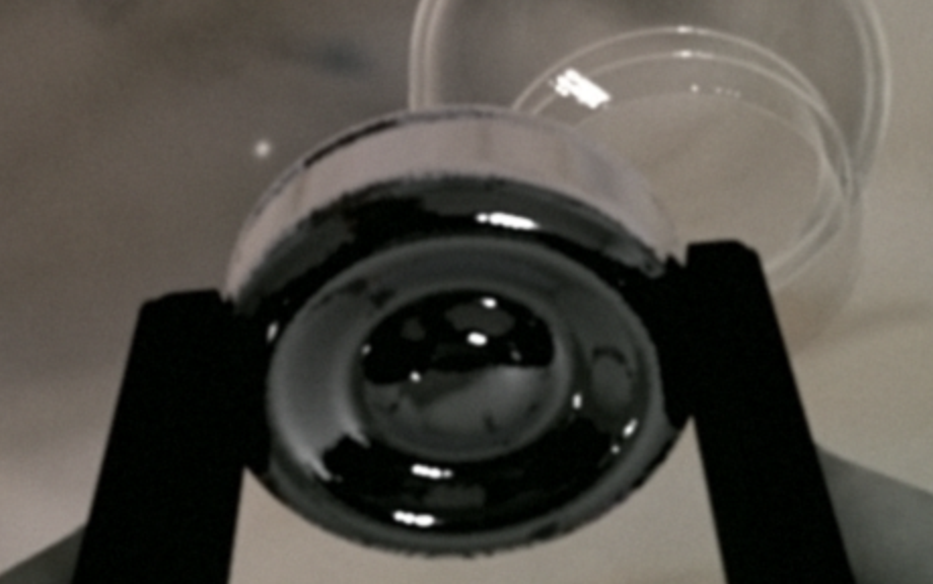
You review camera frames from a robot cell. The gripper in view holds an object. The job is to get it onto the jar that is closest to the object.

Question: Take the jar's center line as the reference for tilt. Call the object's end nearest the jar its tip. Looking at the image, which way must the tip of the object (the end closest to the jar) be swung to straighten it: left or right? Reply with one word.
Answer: right
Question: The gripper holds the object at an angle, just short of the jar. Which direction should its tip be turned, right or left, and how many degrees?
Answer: Right, 4.3 degrees
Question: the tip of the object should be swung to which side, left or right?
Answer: right
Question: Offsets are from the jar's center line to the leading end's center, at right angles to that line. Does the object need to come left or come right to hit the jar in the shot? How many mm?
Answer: Right, 26.1 mm
